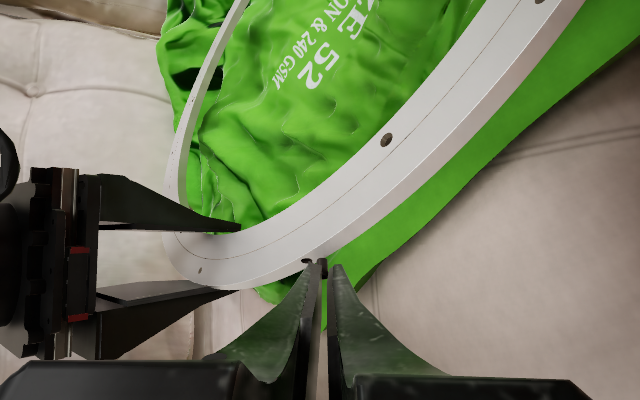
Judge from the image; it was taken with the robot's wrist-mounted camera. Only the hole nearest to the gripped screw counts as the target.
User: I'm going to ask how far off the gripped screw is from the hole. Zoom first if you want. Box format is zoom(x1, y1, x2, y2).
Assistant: zoom(260, 220, 360, 320)
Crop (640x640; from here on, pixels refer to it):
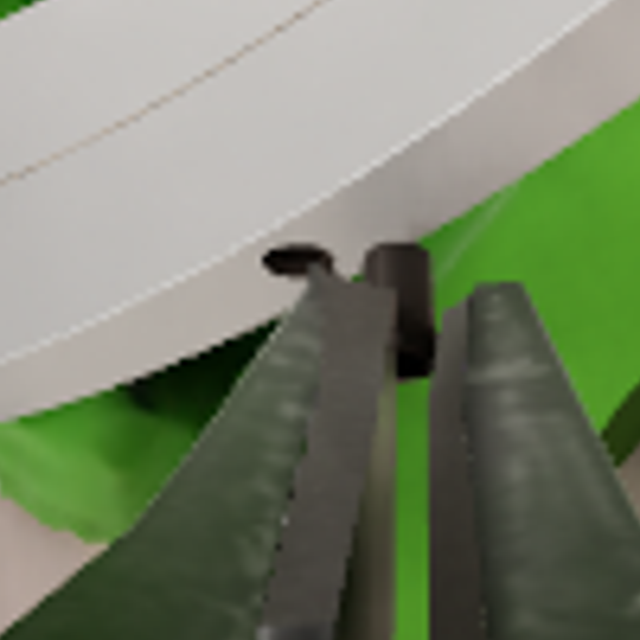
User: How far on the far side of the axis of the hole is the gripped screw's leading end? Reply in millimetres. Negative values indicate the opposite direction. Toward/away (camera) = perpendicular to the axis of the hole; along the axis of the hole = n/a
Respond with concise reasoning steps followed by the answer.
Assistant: Leading end at [396, 260], hole at [299, 261]
Gap along the axis ≈ 1.8 mm
Pushed straight in, it lands at [396, 233]
Its miss has a component of 28.3 px toward the camera
Scale that way ≈ 7.95 px/mm
Offset = 28.3 / 7.95 = 3.6 mm
Final answer: -3.6
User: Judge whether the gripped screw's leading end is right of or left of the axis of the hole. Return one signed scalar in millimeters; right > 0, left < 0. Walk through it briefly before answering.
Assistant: Leading end at [396, 260], hole at [299, 261]
Gap along the axis ≈ 1.8 mm
Pushed straight in, it lands at [396, 233]
Its miss has a component of 97.4 px right
Scale that way ≈ 16.72 px/mm
Offset = 97.4 / 16.72 = 5.8 mm
Final answer: 5.8
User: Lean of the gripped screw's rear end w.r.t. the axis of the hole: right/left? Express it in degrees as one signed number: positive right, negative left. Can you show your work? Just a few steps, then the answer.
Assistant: Leading end at [396, 260]
10 mm back along its center line: [401, 410]
If it were straight, that would be at [398, 418]
The difference has a component of 2.5 px right
At about 17.7 px/mm, that's 2.5 / 17.7 = 0.1 mm
Its rear end leans asin(0.1 / 10) = 1° that way, so its leading end points left
Final answer: 1
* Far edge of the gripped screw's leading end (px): [396, 280]
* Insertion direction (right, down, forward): [-0.01, -0.81, 0.59]
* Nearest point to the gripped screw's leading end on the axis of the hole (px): [298, 288]
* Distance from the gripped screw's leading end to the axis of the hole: 6.8 mm
